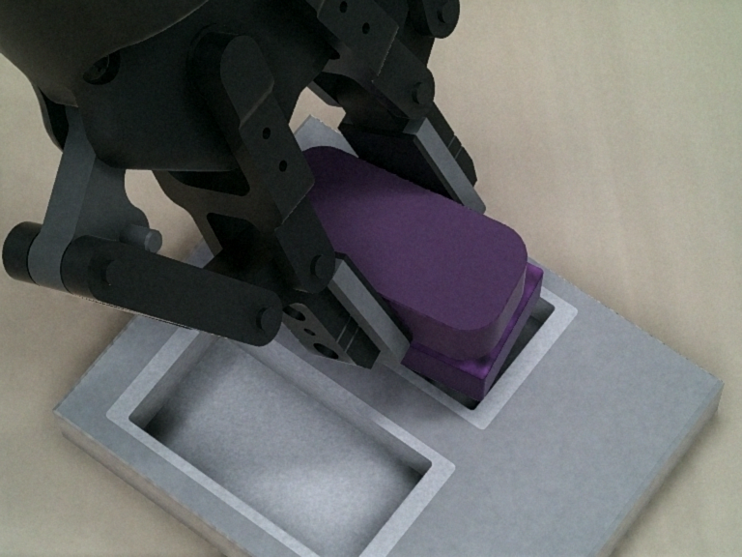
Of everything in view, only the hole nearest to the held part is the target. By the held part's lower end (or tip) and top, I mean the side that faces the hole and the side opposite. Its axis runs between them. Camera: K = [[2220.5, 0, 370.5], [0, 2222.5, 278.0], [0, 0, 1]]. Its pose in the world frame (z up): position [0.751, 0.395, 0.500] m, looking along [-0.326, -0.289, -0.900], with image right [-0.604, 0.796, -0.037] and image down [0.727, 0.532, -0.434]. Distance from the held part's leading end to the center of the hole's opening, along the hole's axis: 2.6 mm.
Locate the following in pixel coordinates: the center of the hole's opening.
x=405, y=286
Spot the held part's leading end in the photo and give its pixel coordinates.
x=394, y=293
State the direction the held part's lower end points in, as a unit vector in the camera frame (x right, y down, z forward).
[0.01, 0.41, 0.91]
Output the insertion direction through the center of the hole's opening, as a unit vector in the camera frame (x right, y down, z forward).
[0.04, 0.43, 0.90]
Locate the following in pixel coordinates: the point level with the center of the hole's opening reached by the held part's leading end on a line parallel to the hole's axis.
x=394, y=298
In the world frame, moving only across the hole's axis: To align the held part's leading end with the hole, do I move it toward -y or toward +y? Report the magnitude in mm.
+y, 0.3 mm
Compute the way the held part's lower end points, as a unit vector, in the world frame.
[-0.01, -0.04, -1.00]
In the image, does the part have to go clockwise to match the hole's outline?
Yes.
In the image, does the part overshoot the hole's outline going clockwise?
No.
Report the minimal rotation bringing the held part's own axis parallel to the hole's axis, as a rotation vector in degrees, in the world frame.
[2, 0, 0]
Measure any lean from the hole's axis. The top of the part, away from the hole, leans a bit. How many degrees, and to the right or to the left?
2° to the right
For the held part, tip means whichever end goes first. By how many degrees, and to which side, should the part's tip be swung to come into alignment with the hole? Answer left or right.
2 degrees, right
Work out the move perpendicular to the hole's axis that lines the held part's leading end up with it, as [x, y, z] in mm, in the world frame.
[-4.0, 0.3, 0.0]
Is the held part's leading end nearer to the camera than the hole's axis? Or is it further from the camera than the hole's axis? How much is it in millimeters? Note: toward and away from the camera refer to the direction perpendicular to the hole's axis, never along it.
Nearer, 2.9 mm
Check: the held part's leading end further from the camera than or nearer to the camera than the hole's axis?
Nearer
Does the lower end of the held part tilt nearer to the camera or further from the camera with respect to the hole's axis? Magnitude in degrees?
Further, 2°
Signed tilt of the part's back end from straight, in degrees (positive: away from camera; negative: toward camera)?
-2°
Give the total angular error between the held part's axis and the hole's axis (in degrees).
2°
